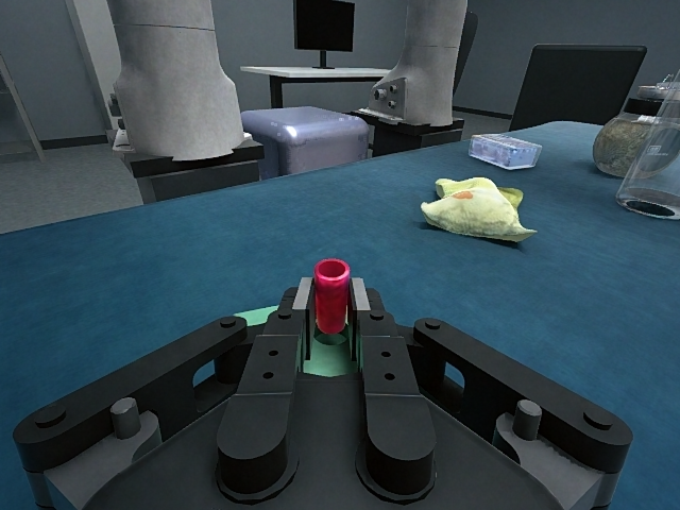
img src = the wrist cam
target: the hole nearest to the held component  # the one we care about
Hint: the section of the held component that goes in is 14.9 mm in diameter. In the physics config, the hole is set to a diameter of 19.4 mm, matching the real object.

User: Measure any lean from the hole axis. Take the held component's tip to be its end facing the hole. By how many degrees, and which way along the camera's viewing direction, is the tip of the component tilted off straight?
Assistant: 4° away from the camera
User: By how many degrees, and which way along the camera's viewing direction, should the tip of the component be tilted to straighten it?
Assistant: 4° toward the camera
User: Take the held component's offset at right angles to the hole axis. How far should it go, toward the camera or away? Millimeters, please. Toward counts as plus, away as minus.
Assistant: +2.8 mm
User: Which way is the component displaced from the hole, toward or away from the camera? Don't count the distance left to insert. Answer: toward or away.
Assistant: away
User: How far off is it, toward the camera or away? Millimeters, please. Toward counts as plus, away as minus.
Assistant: -2.8 mm
